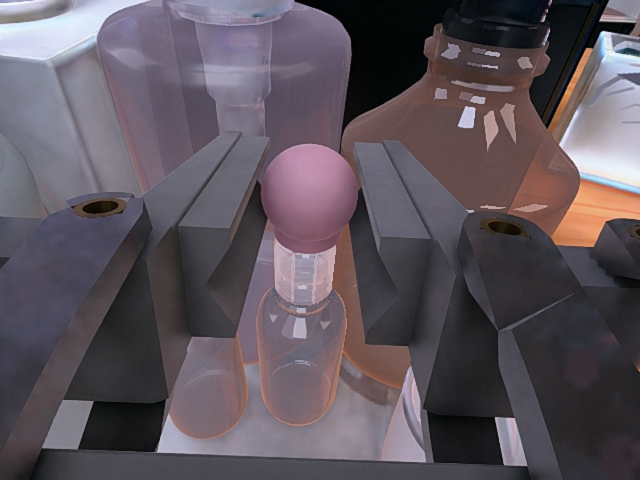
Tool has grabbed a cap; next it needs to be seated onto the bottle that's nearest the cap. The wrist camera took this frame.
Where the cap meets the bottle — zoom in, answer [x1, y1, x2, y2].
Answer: [220, 90, 410, 280]
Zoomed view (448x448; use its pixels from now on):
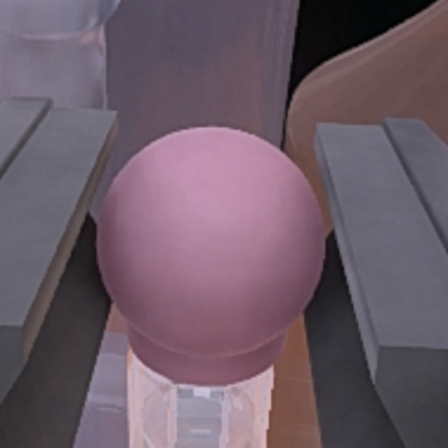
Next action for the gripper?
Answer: It's lined up and straight, so guide it straight on.
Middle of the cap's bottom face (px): (206, 332)
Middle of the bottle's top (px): (202, 342)
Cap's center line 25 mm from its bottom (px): (216, 148)
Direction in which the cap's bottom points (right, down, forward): [-0.06, 0.74, 0.67]
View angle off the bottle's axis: 48°
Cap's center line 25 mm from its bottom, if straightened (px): (215, 149)
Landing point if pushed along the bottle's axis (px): (206, 342)
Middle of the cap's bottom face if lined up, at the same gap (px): (203, 332)
